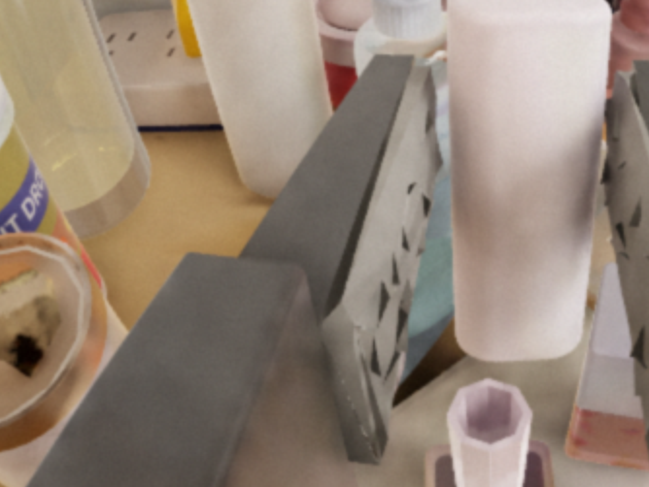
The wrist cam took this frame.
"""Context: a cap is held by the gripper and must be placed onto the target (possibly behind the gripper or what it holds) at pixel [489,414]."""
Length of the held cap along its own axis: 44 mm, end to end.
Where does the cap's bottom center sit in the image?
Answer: (516, 318)
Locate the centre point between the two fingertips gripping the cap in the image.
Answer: (521, 127)
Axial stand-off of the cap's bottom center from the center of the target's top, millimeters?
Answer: 31.2 mm
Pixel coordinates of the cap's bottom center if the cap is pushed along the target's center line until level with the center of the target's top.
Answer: (511, 416)
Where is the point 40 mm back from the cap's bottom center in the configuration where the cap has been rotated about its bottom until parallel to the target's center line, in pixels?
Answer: (527, 68)
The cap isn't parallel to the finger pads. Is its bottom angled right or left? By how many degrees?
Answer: 0°
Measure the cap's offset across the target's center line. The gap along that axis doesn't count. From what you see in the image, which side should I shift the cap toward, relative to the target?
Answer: The left
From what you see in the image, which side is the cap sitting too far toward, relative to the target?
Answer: The right
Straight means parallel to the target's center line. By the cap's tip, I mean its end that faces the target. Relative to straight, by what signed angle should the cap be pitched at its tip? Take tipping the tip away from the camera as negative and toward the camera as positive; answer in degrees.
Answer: -14°
